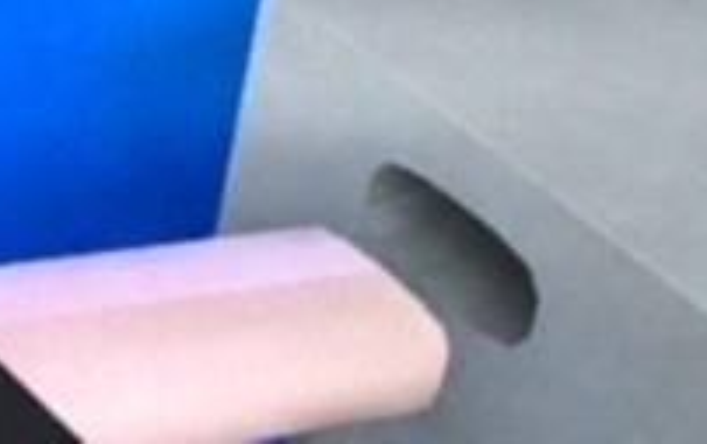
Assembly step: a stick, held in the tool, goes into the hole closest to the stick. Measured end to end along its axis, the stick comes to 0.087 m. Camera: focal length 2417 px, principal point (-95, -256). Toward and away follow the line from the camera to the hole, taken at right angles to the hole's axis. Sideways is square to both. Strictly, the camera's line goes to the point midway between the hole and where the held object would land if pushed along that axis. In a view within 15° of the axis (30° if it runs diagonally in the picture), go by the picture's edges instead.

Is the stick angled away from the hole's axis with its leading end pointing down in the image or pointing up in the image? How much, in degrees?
Down, 10 degrees
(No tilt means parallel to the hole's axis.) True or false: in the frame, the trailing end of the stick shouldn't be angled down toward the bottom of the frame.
False
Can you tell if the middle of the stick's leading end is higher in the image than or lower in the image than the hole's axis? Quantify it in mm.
Lower, 1.8 mm
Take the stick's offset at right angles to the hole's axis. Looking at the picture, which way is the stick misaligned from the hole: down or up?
Down
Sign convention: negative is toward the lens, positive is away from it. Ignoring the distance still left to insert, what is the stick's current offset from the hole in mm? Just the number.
-2.9
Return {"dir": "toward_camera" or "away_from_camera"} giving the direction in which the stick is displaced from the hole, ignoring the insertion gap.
{"dir": "toward_camera"}
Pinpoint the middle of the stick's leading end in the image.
(389, 313)
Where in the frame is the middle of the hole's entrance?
(448, 252)
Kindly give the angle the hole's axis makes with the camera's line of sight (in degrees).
49 degrees
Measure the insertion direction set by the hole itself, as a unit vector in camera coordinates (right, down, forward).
[0.83, -0.17, 0.53]
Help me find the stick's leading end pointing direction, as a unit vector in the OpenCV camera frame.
[0.85, 0.01, 0.52]
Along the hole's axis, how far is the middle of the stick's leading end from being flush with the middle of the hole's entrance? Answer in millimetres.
7.8 mm
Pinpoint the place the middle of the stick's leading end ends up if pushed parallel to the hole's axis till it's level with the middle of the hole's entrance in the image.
(495, 269)
